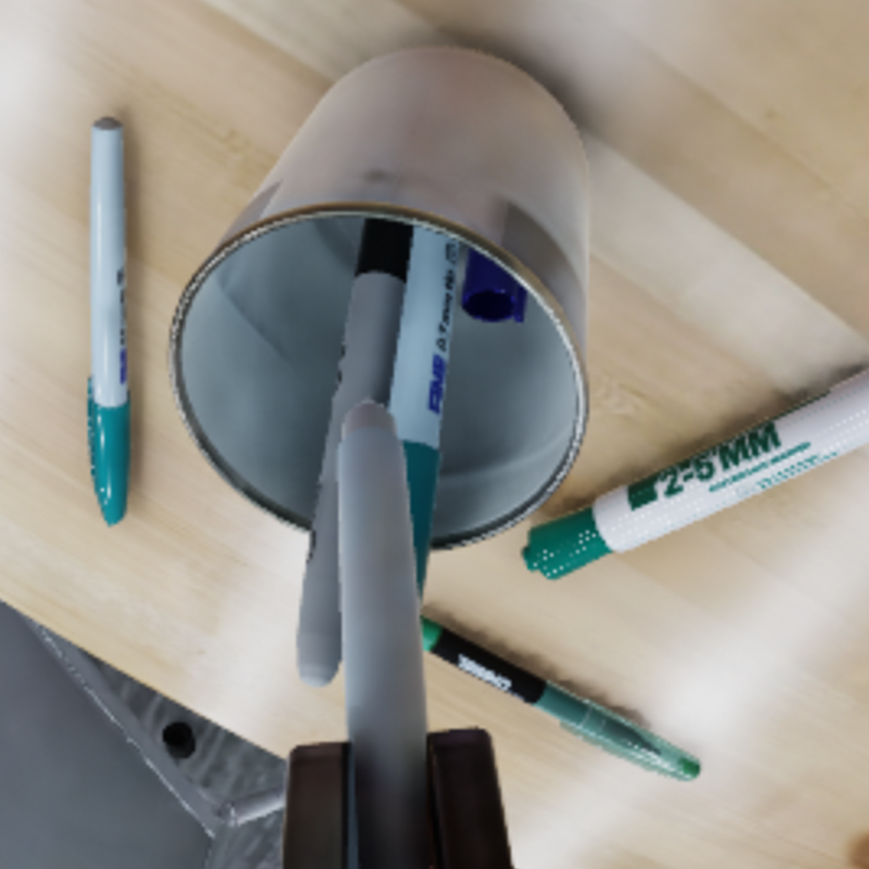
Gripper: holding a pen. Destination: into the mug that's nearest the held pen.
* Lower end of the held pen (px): (367, 398)
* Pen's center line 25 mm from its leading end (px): (373, 496)
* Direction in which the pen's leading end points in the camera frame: [-0.03, -0.52, 0.85]
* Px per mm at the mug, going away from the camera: 4.5
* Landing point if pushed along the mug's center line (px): (374, 378)
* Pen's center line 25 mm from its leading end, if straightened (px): (334, 497)
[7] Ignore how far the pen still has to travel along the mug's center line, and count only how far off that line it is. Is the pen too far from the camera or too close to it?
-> Too close to the camera, by 5.0 mm.
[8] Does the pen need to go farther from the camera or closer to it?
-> Farther from the camera, by 5.0 mm.
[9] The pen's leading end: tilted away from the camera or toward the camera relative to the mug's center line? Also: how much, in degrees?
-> 5° away
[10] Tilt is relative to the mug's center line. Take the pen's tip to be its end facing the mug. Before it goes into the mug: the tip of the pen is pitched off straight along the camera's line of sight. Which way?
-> Away from the lens
